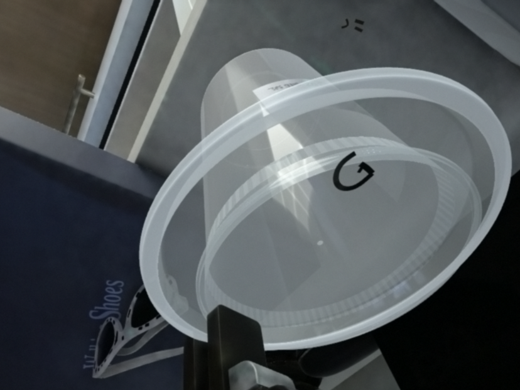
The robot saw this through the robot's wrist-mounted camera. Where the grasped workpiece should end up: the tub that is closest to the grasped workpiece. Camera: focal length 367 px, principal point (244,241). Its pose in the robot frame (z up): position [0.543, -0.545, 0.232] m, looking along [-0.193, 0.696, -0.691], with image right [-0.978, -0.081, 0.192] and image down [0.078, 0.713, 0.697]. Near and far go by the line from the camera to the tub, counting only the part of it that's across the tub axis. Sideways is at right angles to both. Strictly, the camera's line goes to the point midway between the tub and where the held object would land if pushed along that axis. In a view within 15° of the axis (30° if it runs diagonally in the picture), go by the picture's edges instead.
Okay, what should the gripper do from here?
Shift the grasped workpiece 34 mm further from the camera. Then push it straight in.
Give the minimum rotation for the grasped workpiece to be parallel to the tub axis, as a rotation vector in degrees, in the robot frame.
[1, 1, 0]
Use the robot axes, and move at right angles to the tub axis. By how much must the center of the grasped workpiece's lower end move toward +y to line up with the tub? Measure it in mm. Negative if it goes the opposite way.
29
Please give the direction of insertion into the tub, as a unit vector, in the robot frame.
[0.00, 0.00, -1.00]
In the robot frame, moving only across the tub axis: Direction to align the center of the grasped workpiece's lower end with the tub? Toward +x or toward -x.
-x
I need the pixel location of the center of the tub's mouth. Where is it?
(337,275)
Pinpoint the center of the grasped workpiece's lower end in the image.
(319,241)
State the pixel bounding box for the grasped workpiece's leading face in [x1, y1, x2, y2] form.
[160, 86, 475, 327]
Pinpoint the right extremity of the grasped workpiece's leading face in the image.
(475,170)
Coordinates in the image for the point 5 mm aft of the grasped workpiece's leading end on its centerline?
(324,252)
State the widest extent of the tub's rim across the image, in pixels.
282 px
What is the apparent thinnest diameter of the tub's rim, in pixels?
161 px
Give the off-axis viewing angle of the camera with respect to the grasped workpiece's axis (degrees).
52°
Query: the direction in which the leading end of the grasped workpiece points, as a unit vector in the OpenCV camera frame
[-0.20, -0.71, 0.67]
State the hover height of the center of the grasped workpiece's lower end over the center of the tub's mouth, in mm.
7 mm
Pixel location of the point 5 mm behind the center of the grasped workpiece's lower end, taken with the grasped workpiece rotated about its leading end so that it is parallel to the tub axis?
(324,252)
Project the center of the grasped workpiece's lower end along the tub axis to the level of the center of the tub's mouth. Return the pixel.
(312,227)
